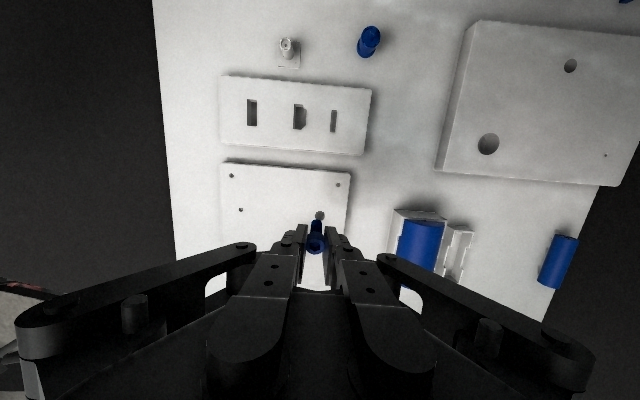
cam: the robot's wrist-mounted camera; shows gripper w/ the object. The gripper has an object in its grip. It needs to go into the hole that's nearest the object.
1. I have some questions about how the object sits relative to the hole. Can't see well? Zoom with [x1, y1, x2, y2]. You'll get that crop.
[270, 180, 370, 280]
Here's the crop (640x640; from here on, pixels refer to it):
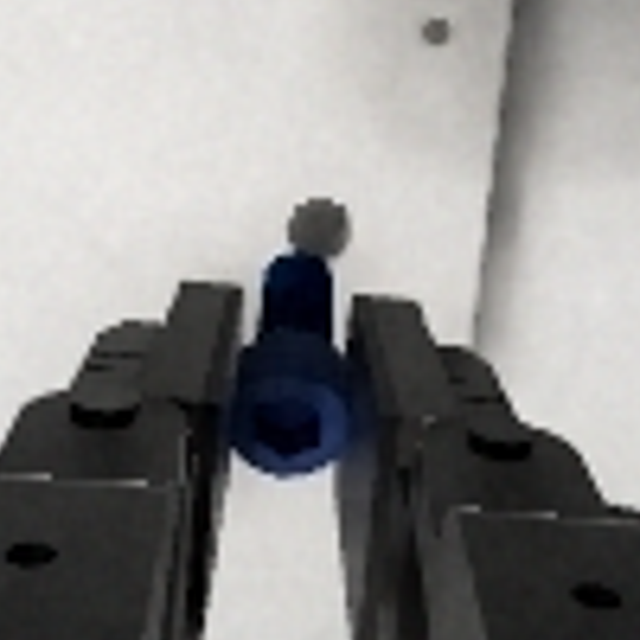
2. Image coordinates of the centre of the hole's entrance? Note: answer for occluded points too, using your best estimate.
x=320, y=230
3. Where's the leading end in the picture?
x=298, y=278
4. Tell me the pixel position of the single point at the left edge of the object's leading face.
x=263, y=277
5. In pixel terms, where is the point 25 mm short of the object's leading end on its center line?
x=289, y=408
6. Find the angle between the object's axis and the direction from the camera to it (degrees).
31.5°
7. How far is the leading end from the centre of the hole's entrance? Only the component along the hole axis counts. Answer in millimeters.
Unclear at this size: roughly 22 to 41 mm. A closer look would help.
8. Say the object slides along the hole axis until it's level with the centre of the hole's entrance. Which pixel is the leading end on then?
x=300, y=211
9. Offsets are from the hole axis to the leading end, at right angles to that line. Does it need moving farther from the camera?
Yes.
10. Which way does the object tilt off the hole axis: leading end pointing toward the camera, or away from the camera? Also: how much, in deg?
Toward, 10.8°
